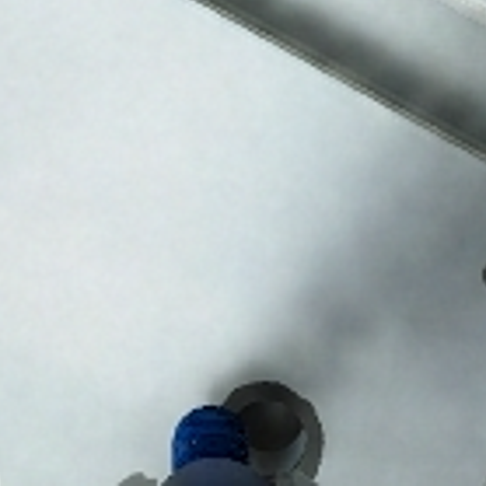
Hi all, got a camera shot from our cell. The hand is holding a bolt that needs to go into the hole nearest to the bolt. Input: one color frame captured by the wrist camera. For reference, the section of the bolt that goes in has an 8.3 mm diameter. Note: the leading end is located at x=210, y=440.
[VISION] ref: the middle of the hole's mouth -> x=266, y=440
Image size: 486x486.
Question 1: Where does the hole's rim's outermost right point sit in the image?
x=306, y=444

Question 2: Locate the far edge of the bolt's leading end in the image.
x=207, y=477

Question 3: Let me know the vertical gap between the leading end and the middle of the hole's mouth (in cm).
0.4

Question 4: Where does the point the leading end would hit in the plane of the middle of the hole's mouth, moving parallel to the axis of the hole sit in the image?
x=212, y=428

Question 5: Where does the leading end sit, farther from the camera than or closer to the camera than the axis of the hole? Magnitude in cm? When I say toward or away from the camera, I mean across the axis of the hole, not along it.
0.1 cm closer

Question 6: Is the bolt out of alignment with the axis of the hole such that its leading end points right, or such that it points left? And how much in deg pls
4° left

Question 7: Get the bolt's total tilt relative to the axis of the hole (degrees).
6
